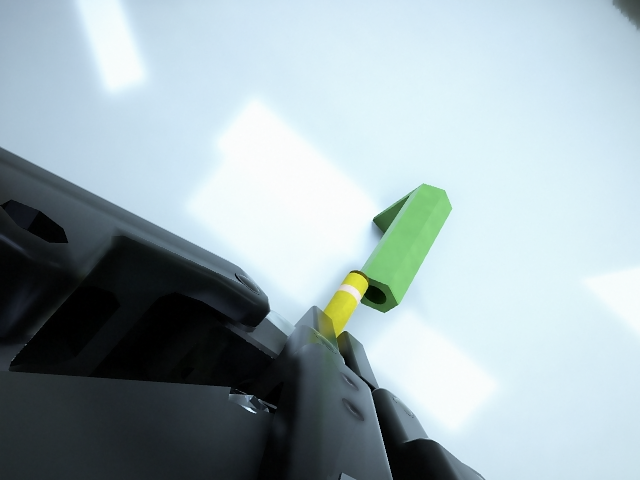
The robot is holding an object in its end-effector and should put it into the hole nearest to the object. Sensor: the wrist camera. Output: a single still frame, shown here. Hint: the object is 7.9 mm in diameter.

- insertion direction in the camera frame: [0.49, -0.63, 0.61]
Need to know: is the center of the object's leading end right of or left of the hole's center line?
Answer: left
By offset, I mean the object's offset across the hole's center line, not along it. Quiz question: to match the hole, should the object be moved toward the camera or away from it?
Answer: Away from it
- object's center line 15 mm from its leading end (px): [339, 309]
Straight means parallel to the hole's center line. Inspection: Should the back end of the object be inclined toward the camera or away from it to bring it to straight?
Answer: The back end should be inclined 4.1° away from the camera.
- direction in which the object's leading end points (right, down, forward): [0.46, -0.59, 0.66]
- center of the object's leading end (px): [359, 278]
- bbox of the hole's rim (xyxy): [362, 285, 386, 304]
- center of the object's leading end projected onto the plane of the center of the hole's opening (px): [362, 273]
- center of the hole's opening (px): [374, 294]
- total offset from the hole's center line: 9.8 mm
